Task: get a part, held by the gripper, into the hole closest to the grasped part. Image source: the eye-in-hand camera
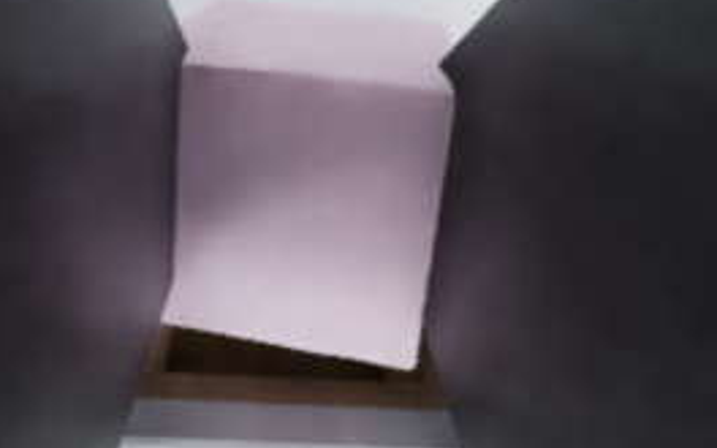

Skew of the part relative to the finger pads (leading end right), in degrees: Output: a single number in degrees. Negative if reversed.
0
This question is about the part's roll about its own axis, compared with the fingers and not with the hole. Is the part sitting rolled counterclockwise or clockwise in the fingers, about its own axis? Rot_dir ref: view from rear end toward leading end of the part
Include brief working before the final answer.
Across its leading end, its midline runs from (176, 248) to (418, 289)
Square in the fingers, that would run from (170, 260) to (416, 276)
So it's rolled about 11° clockwise
Answer: Clockwise
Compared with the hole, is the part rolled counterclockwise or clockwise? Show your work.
Across its leading end, its midline runs from (176, 248) to (418, 289)
Matched to the hole, that would run from (170, 260) to (416, 276)
So it's rolled about 11° clockwise
Answer: Clockwise
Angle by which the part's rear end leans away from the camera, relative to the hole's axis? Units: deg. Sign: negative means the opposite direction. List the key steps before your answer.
Leading end at (294, 268)
30 mm back along its center line: (312, 66)
If it were straight, that would be at (308, 69)
The difference has a component of 2.9 px away from the camera
At about 2.68 px/mm, that's 2.9 / 2.68 = 1.1 mm
Its rear end leans asin(1.1 / 30) = 2° that way, so its leading end points toward the camera
Answer: +2
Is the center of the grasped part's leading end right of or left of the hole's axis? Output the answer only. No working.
Right
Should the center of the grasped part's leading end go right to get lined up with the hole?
No
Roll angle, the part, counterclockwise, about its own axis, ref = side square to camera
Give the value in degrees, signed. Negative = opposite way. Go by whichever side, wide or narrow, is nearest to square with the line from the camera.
-8
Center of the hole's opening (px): (282, 286)
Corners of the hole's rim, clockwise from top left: (176, 215), (390, 225), (429, 384), (130, 370)
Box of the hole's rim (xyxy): [130, 215, 429, 384]
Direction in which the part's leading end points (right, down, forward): [-0.07, 0.93, 0.36]
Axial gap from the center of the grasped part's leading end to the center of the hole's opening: 3.5 mm
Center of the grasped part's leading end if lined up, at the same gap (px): (283, 265)
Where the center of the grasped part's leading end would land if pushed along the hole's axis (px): (292, 288)
